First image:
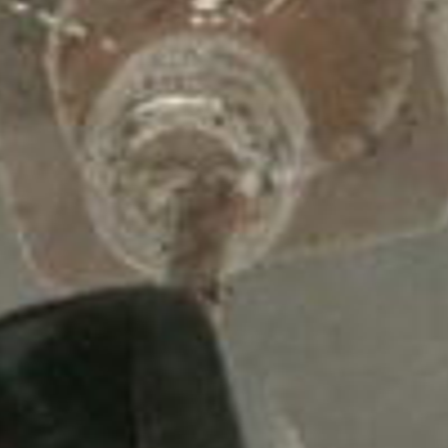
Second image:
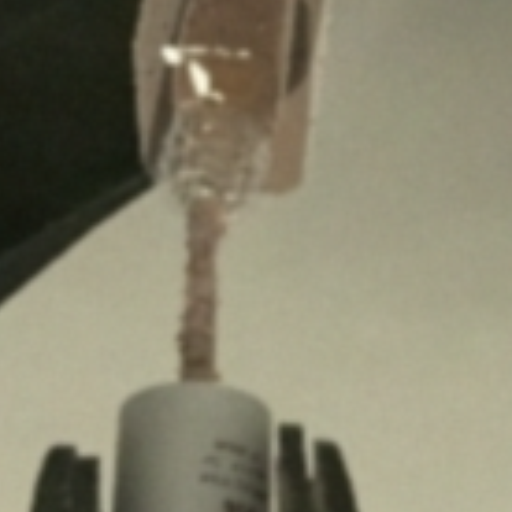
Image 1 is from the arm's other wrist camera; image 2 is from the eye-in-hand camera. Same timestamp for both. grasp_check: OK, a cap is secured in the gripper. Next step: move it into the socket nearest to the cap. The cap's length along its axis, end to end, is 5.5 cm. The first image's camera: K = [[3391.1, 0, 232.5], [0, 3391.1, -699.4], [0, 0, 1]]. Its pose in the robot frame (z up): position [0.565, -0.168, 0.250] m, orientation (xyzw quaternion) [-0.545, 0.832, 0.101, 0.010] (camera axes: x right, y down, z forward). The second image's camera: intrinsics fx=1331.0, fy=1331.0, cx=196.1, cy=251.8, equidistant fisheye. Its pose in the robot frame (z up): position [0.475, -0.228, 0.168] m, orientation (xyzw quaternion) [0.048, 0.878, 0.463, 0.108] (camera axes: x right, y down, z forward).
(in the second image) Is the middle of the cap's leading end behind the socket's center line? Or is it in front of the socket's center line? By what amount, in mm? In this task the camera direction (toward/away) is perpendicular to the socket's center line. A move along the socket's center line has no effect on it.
2 mm in front

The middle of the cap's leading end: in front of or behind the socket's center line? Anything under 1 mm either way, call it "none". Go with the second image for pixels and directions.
in front

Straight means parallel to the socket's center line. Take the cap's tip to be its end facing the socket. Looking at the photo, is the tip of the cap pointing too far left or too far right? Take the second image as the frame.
It's pointing too far left.

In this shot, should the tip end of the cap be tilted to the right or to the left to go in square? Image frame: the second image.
It should be tilted to the right.
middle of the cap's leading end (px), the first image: [218, 194]
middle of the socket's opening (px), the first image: [185, 188]
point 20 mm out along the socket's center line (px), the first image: [124, 367]
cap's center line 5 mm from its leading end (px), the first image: [207, 246]
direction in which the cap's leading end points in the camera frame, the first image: [0.11, -0.26, 0.96]
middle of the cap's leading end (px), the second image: [206, 200]
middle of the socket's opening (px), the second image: [206, 200]
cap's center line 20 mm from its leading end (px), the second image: [198, 368]
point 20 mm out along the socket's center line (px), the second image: [177, 363]
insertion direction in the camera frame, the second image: [0.14, -0.82, 0.55]
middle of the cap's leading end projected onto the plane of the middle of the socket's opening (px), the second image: [208, 190]
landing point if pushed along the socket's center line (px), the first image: [221, 184]
